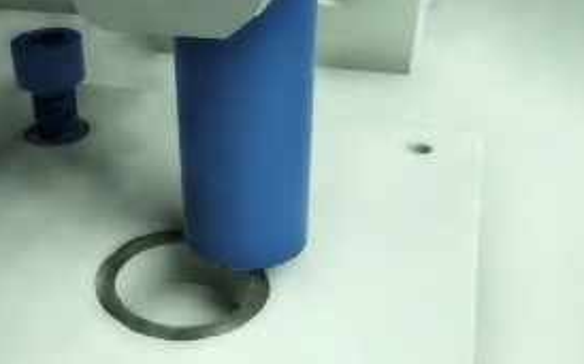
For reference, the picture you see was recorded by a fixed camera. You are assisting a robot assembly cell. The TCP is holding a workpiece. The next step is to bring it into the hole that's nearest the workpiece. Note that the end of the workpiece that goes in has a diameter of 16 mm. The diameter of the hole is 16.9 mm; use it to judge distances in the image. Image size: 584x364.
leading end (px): (244, 237)
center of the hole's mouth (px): (181, 278)
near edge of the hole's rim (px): (178, 326)
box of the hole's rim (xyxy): [114, 238, 250, 327]
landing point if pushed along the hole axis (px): (244, 244)

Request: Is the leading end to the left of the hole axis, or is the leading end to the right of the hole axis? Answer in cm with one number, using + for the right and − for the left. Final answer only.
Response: 0.8

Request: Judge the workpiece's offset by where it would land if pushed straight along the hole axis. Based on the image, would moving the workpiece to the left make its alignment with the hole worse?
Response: No

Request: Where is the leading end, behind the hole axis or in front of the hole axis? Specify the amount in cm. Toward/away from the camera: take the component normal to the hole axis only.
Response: behind, 0.8 cm

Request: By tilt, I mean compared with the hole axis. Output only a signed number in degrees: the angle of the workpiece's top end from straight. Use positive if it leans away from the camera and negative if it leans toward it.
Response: 2.4

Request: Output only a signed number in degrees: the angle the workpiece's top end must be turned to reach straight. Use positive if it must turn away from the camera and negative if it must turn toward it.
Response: -2.4
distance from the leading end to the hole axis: 1.1 cm
